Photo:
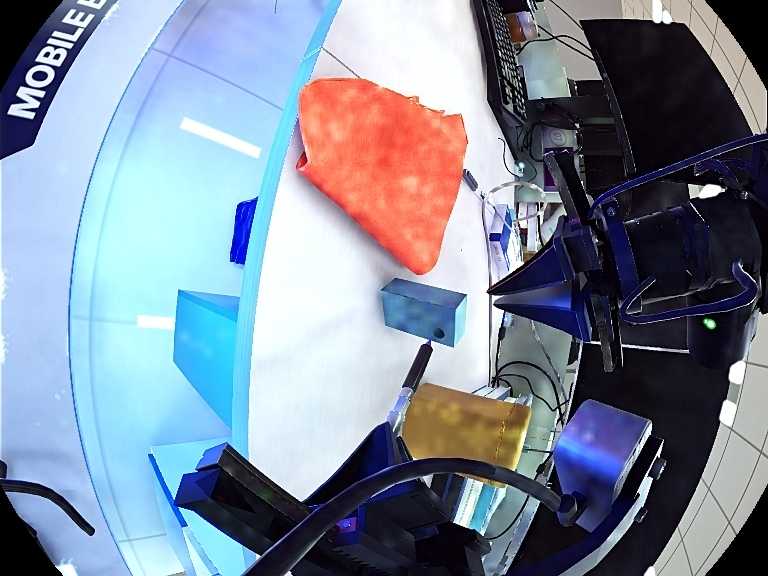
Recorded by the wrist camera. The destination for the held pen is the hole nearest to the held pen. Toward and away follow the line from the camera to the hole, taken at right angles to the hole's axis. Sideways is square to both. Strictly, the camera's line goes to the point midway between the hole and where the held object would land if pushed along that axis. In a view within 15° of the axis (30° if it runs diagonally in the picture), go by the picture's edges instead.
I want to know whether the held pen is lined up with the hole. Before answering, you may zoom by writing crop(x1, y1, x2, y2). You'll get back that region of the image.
crop(370, 270, 470, 370)
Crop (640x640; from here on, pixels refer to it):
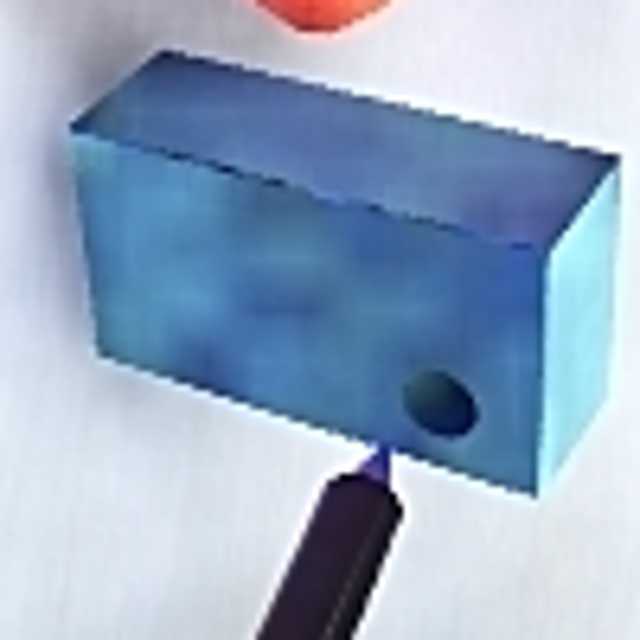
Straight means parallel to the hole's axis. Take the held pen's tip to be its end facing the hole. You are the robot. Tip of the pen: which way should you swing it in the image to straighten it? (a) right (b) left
a
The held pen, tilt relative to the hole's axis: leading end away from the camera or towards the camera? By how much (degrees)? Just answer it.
away, 6 deg
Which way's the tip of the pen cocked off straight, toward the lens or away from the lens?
Away
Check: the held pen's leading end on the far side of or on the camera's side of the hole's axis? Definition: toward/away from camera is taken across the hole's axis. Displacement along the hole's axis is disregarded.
camera's side
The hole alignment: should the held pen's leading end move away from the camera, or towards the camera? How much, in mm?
away, 4.2 mm
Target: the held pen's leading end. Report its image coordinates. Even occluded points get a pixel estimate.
(385, 446)
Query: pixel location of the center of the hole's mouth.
(438, 404)
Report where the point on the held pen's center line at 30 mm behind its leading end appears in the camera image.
(311, 622)
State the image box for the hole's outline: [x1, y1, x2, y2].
[401, 369, 476, 438]
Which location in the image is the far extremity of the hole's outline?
(420, 427)
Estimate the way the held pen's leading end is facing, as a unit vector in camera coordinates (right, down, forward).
[0.38, -0.50, 0.78]
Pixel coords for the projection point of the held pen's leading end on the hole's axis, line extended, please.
(384, 475)
